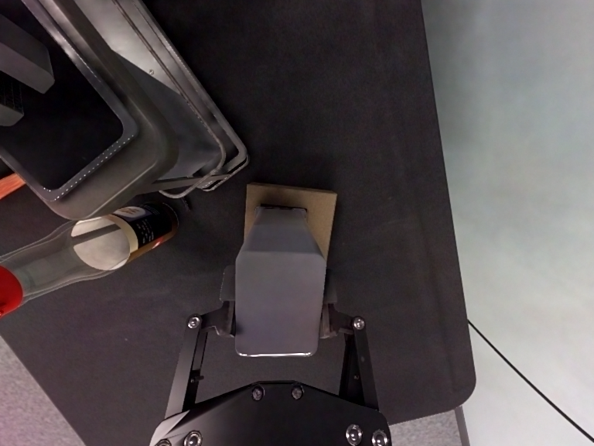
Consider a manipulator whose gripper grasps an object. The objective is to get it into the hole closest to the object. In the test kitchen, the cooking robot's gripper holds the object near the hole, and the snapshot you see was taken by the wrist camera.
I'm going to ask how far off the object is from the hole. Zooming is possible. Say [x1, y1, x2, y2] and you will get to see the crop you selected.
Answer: [190, 160, 380, 350]
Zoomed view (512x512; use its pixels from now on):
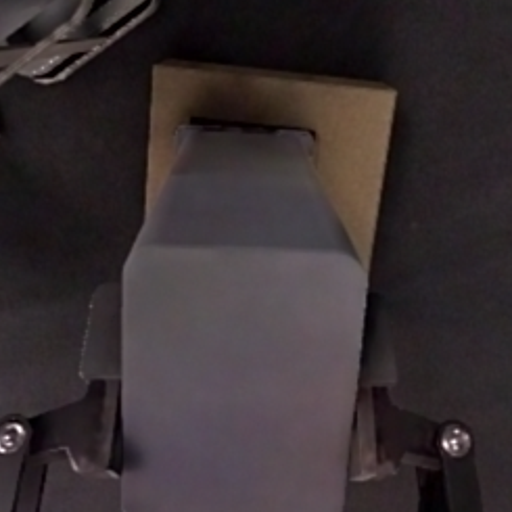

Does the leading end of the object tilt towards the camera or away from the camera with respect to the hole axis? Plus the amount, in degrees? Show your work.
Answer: Leading end at (240, 210)
50 mm back along its center line: (240, 259)
If it were straight, that would be at (230, 263)
The difference has a component of 5.7 px towards the camera
At about 3.14 px/mm, that's 5.7 / 3.14 = 1.8 mm
Its tail end leans asin(1.8 / 50) = 2° that way, so its leading end points away from the camera
=> 2° away

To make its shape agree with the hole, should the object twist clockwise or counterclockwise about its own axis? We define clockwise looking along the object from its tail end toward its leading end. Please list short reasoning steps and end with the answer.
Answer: Across its leading end, its midline runs from (172, 207) to (308, 213)
Matched to the hole, that would run from (172, 204) to (307, 216)
So it's rolled about 2° counterclockwise
=> Clockwise

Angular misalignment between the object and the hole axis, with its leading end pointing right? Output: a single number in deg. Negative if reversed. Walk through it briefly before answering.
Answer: Leading end at (240, 210)
50 mm back along its center line: (240, 259)
If it were straight, that would be at (230, 263)
The difference has a component of 9.6 px right
At about 3.38 px/mm, that's 9.6 / 3.38 = 2.8 mm
Its tail end leans asin(2.8 / 50) = 3° that way, so its leading end points left
=> -3

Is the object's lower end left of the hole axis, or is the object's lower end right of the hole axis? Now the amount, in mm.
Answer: 0.5 mm left

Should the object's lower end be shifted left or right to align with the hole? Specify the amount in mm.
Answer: 0.5 mm right

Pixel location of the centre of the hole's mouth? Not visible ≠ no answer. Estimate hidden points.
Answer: (243, 206)

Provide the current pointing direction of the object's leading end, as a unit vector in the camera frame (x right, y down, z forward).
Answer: [-0.08, -0.22, 0.97]

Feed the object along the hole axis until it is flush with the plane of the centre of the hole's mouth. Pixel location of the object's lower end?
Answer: (241, 207)
